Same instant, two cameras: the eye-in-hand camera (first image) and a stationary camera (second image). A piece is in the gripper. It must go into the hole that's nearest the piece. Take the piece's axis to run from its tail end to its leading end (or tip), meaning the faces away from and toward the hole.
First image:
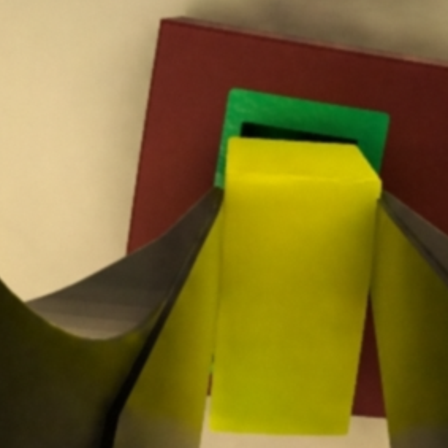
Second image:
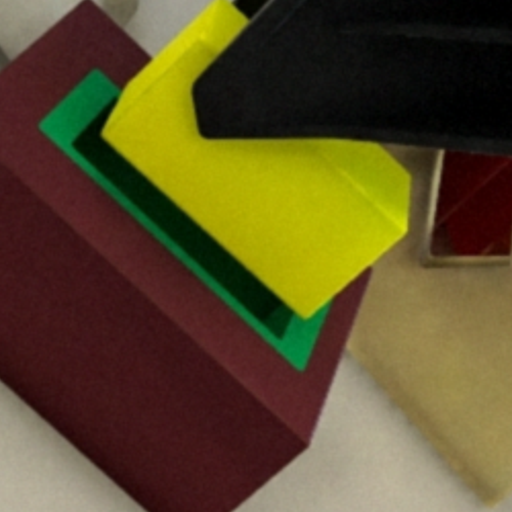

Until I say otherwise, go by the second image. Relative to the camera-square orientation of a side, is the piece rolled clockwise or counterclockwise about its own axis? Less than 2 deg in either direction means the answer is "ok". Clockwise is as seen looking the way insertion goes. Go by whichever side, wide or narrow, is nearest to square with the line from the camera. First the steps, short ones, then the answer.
Across its leading end, its midline runs from (112, 109) to (310, 290)
Square to the camera, that would run from (119, 101) to (305, 301)
So it's rolled about 12° counterclockwise
Answer: Counterclockwise
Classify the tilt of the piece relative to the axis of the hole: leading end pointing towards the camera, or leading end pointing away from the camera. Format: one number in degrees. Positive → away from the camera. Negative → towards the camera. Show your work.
If it were straight, the piece would be seen about 64° from end-on
It's seen about 67° from end-on
Its tail end leans 67 - 64 = 3° away from the camera, so its leading end points towards the camera
Answer: -3
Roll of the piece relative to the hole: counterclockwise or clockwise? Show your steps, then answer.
Across its leading end, its midline runs from (112, 109) to (310, 290)
Matched to the hole, that would run from (114, 105) to (308, 296)
So it's rolled about 5° counterclockwise
Answer: Counterclockwise
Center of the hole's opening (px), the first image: (283, 250)
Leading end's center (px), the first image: (282, 260)
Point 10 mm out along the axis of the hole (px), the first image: (283, 265)
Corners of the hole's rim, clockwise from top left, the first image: (240, 120), (369, 141), (322, 365), (202, 347)
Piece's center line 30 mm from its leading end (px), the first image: (291, 316)
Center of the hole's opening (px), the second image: (195, 215)
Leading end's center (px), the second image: (213, 202)
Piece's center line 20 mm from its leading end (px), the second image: (277, 143)
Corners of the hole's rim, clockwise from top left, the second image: (114, 95), (308, 278), (280, 341), (69, 144)
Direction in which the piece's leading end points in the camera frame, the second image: [-0.72, 0.64, 0.27]
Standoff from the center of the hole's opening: 5.3 mm
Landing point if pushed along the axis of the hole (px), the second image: (197, 217)
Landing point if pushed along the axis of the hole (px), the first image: (282, 252)
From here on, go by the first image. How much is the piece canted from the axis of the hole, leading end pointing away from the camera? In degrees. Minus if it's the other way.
-2
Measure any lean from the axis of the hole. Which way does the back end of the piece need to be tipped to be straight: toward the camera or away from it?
The back end needs to be tipped toward the camera.
